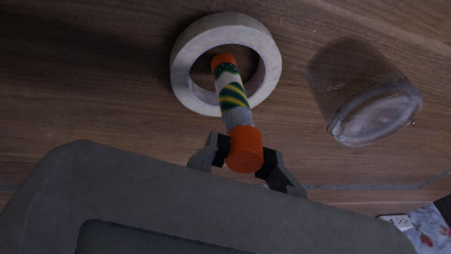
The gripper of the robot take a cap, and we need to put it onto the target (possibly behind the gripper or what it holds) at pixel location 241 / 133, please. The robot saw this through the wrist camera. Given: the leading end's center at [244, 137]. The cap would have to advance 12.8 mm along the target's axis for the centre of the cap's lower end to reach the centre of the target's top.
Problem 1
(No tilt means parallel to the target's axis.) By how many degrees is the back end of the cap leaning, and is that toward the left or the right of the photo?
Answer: 11.7°, toward the left.
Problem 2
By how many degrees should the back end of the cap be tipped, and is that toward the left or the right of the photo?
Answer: 11.7°, toward the right.
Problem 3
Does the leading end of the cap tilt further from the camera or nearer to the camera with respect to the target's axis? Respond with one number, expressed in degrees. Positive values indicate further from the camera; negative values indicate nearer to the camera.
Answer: 10.1
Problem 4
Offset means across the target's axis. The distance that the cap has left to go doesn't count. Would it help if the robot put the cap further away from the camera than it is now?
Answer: Yes
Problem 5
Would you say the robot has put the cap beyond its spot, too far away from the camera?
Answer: No
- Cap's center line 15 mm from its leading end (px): [244, 152]
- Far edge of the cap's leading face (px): [247, 149]
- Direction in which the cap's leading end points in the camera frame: [0.07, -0.68, 0.73]
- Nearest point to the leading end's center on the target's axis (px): [244, 146]
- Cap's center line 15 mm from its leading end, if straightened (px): [249, 154]
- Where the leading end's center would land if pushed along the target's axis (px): [241, 124]
